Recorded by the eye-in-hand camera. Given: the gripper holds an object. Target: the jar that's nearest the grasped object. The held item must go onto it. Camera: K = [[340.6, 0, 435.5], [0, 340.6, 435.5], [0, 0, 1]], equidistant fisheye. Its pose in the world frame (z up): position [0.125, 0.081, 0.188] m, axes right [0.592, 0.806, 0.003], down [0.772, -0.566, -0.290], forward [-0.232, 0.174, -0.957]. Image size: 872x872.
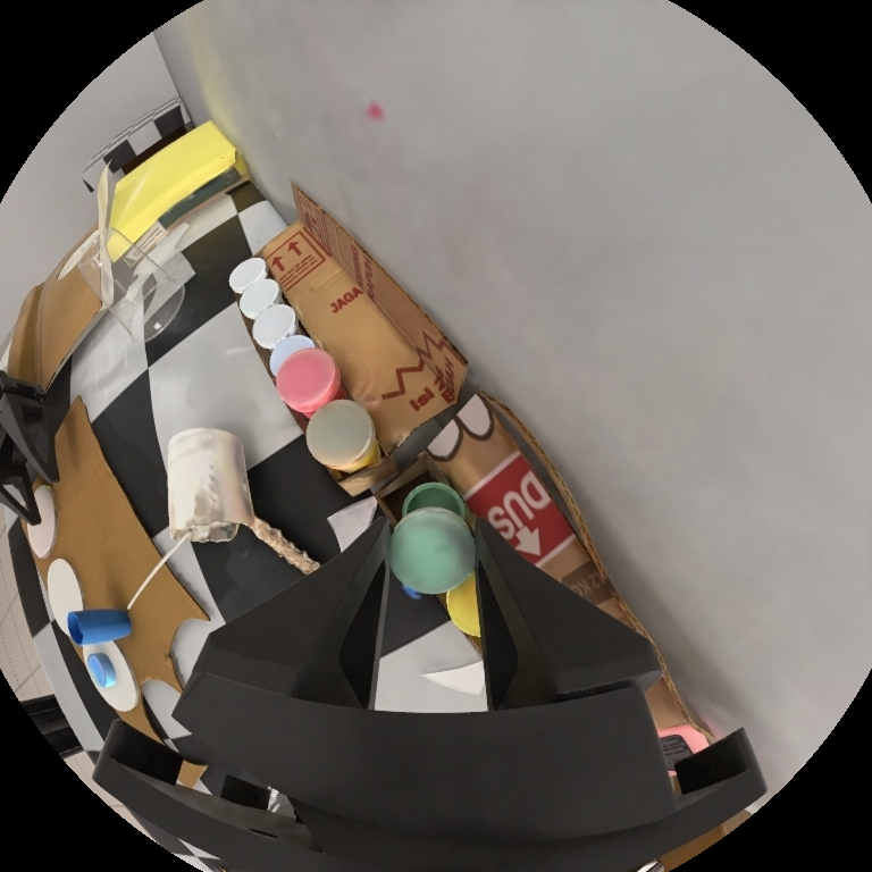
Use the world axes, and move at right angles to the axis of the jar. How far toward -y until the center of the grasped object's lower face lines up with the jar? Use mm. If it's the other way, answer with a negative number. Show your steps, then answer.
Move to the right ≈ 0.4 mm, along [0.59, 0.81, 0.00]
Move toward the bottom of the picture ≈ -13.5 mm, along [0.81, -0.59, 0.00]
y: 0.4 × 0.81 + -13.5 × -0.59 = 8.3 mm
Answer: -8.3
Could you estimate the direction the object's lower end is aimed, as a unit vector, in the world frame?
[-0.20, 0.15, -0.97]
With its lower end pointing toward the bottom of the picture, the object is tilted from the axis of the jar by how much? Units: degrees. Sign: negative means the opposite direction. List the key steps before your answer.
Lower end at [432, 547]
10 mm back along its center line: [432, 555]
If it were straight, that would be at [432, 548]
The difference has a component of 7.2 px toward the bottom of the picture
At about 2.92 px/mm, that's 7.2 / 2.92 = 2.5 mm
Its upper end leans asin(2.5 / 10) = 14° that way, so its lower end points toward the top of the picture
Answer: -14
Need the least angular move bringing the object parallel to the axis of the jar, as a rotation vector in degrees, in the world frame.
[-8, -12, 0]
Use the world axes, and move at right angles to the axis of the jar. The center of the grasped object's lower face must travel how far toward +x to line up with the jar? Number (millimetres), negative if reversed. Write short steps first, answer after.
Move to the right ≈ 0.4 mm, along [0.59, 0.81, 0.00]
Move toward the bottom of the picture ≈ -13.5 mm, along [0.81, -0.59, 0.00]
x: 0.4 × 0.59 + -13.5 × 0.81 = -10.7 mm
Answer: -10.7
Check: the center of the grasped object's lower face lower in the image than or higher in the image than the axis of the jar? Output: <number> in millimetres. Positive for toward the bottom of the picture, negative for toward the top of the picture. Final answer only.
+13.5
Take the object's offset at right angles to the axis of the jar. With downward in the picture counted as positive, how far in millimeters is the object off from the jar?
+13.5 mm
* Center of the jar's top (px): [433, 513]
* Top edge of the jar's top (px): [433, 482]
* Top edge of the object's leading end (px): [432, 506]
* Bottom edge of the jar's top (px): [433, 544]
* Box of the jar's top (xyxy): [402, 482, 464, 544]
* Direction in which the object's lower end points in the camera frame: [0.00, 0.04, 1.00]
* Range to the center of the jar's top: 13.8 cm
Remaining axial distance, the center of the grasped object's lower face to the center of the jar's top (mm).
Unclear when looking along the axis: about 3 to 18 mm. A side view would settle it.
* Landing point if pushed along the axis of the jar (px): [432, 546]
